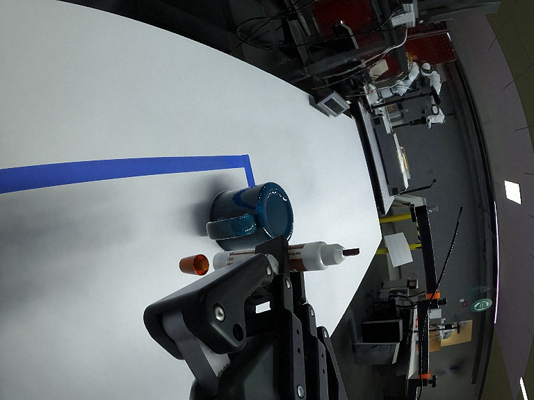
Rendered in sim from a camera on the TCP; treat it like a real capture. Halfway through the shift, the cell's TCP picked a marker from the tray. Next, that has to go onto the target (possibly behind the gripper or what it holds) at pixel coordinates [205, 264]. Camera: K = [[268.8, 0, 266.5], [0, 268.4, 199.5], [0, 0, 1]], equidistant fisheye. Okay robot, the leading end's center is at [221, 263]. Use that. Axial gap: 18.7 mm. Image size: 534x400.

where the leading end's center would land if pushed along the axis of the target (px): [205, 263]
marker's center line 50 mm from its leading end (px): [269, 260]
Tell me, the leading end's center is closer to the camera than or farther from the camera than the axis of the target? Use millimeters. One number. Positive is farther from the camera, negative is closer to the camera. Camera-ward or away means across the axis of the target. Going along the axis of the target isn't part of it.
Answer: 0
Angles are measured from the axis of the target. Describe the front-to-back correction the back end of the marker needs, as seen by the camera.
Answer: Leaning away from the camera
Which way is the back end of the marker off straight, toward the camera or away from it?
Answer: Toward the camera, by 5°.
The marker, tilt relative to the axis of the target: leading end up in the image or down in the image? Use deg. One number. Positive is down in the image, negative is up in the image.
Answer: 0
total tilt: 5°
